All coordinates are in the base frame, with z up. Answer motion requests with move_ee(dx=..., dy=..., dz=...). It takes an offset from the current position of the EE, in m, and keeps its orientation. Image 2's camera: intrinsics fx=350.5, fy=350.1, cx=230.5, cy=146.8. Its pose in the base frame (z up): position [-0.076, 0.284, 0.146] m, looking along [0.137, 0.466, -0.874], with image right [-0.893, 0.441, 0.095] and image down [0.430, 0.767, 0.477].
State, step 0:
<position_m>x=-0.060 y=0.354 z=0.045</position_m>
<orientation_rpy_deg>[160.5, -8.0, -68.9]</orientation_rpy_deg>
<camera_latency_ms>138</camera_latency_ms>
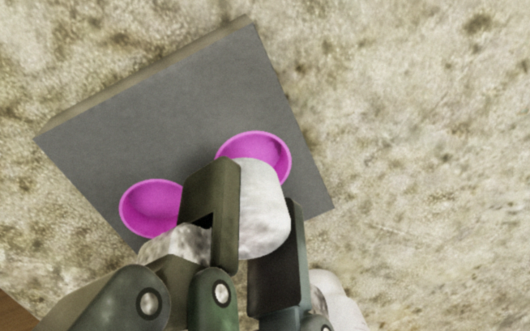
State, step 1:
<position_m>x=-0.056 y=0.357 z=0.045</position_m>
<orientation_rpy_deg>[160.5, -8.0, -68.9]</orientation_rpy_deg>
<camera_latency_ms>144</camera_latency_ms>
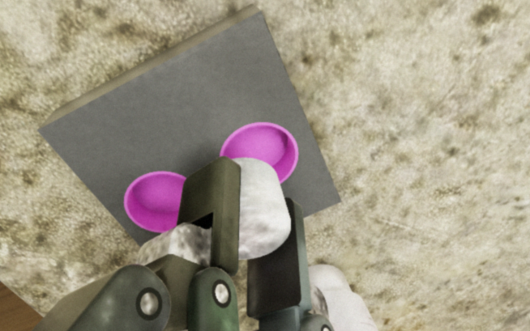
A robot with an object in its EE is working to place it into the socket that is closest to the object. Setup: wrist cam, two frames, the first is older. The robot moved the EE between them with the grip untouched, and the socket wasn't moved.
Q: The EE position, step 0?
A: x=-0.060 y=0.354 z=0.045

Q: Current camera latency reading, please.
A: 144 ms
